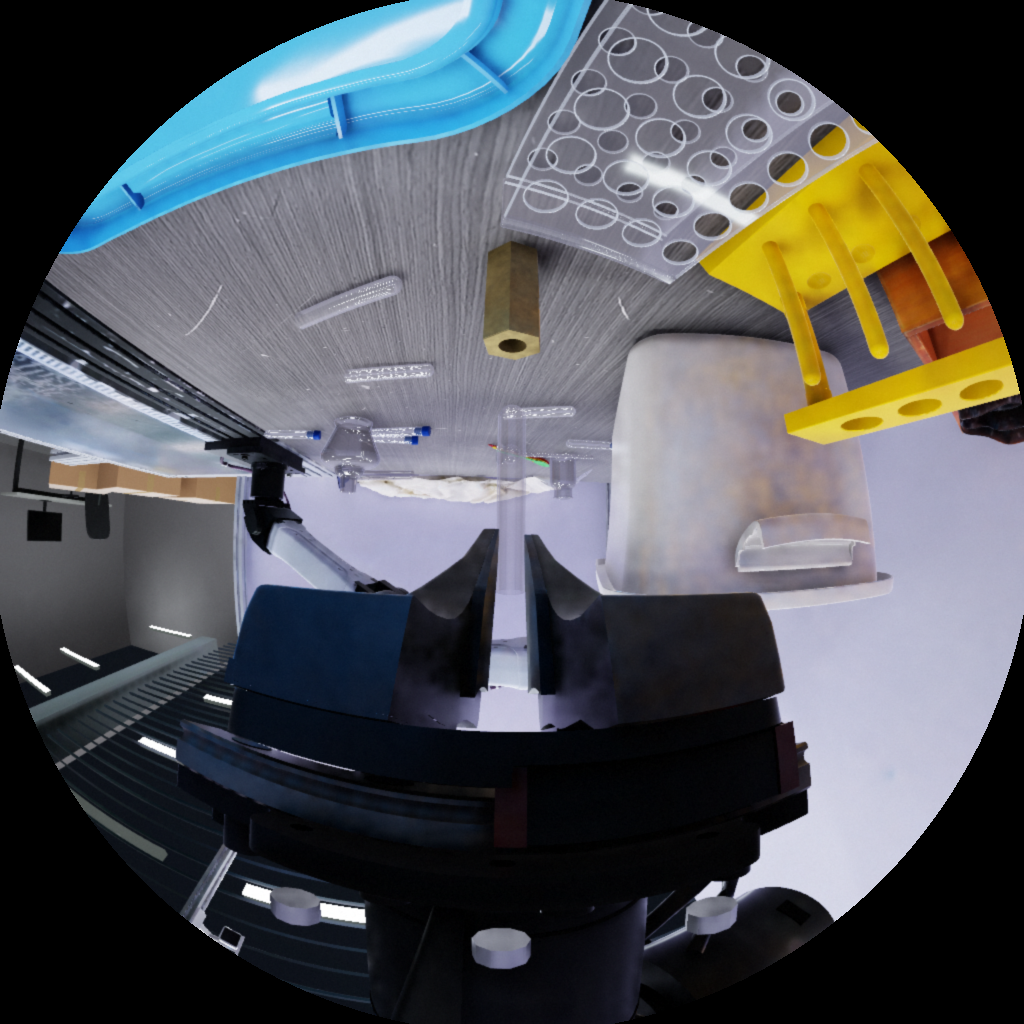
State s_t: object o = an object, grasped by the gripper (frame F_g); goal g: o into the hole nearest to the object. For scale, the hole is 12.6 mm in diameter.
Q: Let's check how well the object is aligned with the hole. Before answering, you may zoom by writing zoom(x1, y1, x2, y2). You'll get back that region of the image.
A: zoom(440, 260, 700, 520)
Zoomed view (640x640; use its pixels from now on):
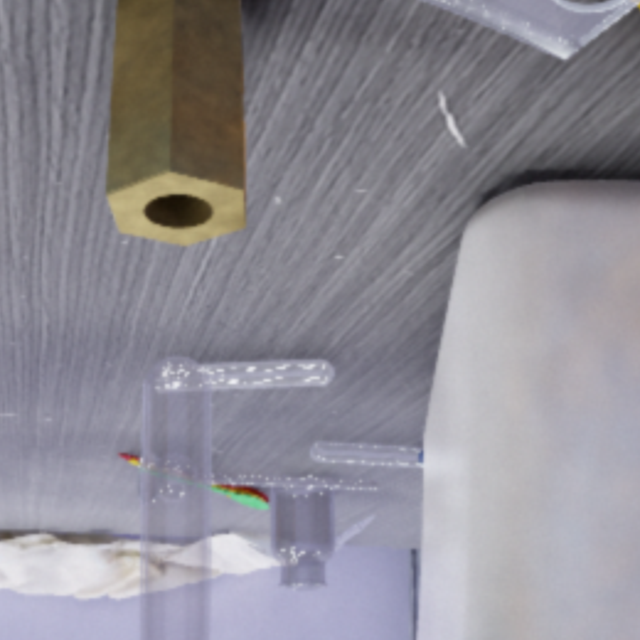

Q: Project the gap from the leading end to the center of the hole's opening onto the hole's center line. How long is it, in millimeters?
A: 29 mm

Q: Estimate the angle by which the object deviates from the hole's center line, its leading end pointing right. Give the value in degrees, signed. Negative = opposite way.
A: 0

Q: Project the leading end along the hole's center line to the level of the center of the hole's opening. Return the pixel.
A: (179, 213)

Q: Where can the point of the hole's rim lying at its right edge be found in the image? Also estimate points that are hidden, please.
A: (213, 212)

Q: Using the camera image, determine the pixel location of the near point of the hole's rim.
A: (178, 194)

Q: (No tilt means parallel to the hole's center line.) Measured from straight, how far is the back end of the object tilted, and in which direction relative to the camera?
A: 4°, away from the camera

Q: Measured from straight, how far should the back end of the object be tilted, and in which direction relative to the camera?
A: 4°, toward the camera

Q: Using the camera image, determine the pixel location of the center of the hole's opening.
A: (178, 211)

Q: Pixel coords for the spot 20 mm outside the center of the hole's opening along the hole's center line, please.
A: (177, 309)

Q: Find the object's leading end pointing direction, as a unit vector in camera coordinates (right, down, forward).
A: [0.01, -1.00, 0.00]

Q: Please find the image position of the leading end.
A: (177, 357)

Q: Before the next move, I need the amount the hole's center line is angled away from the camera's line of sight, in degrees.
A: 60 degrees

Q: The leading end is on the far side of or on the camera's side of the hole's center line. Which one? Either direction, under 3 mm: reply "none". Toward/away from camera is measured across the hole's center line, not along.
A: none

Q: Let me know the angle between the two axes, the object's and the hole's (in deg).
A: 4 degrees
